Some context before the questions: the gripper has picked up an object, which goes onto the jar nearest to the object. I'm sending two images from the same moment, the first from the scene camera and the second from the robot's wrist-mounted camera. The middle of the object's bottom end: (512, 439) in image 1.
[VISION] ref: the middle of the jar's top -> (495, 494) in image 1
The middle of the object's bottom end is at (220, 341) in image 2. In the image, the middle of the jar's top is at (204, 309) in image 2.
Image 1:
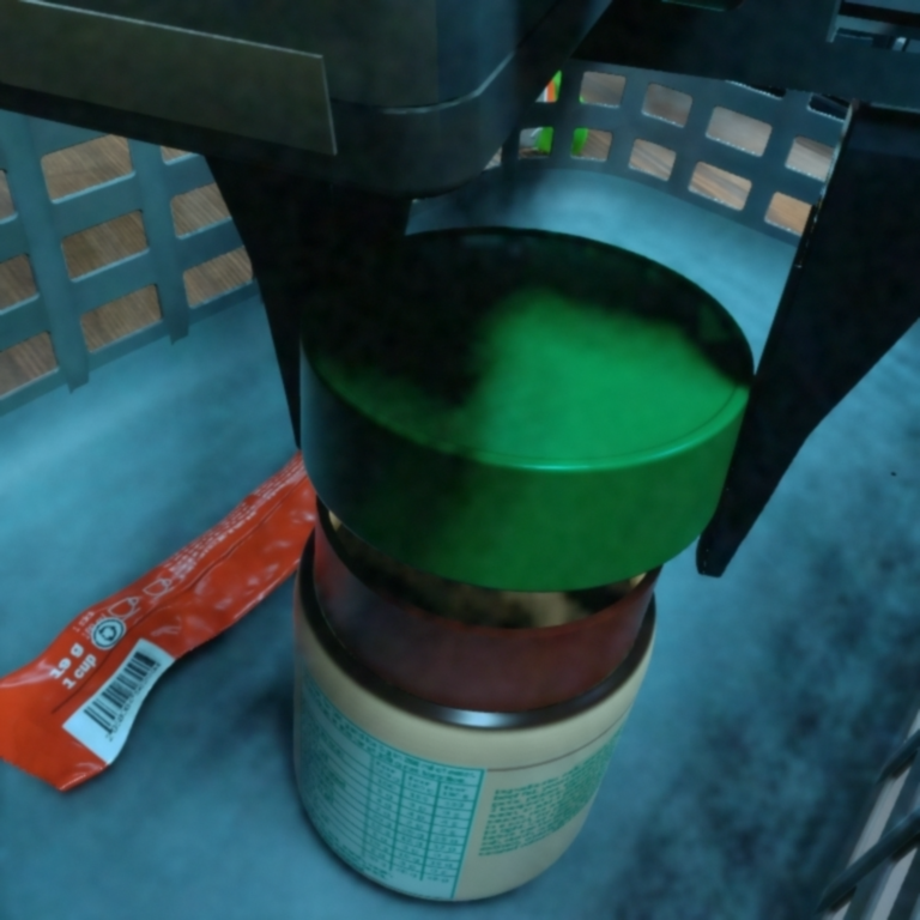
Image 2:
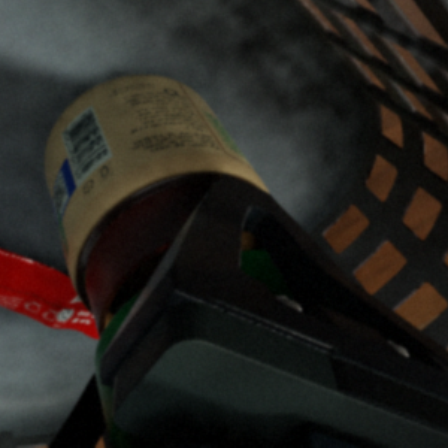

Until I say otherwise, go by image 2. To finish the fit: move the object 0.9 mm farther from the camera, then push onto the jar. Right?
Not yet. Tilt the object's rear end 3° right, pivoting on its leading end. Then make that move, and push it straight on.
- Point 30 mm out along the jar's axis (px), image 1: (523, 346)
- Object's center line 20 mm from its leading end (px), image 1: (527, 330)
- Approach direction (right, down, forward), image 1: [-0.11, 0.74, 0.66]
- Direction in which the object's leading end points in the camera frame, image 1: [-0.07, 0.77, 0.63]
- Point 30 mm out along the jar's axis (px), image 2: (246, 402)
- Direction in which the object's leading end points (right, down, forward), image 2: [-0.24, -0.61, 0.76]
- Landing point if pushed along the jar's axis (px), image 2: (204, 307)
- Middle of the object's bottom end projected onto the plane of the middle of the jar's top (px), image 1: (501, 495)
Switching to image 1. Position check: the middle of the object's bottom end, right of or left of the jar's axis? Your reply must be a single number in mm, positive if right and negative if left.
1.0
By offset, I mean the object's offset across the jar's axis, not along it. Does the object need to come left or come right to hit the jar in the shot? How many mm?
Left, 1.0 mm
